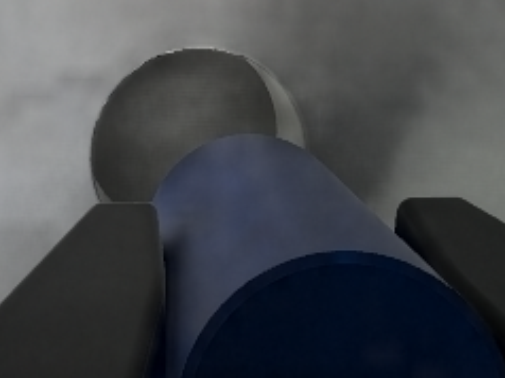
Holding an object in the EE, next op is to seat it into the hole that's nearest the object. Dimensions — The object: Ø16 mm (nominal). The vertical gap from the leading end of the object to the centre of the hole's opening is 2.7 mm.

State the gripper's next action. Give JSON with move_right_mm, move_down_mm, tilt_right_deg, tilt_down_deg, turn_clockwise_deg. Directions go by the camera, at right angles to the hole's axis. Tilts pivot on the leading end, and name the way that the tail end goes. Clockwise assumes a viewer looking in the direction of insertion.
{"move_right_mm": -3.5, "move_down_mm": -5.9, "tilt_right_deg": 3, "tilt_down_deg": 2, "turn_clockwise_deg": 0}
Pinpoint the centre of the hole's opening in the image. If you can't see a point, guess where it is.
(199, 156)
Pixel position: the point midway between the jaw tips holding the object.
(253, 278)
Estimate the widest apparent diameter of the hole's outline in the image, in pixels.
217
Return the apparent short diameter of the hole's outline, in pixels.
212
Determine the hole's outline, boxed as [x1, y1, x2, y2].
[91, 48, 306, 264]
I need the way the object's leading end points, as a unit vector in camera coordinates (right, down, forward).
[-0.01, 0.05, 1.00]
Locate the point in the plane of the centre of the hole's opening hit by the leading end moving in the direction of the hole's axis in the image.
(244, 231)
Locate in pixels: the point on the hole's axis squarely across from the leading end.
(203, 162)
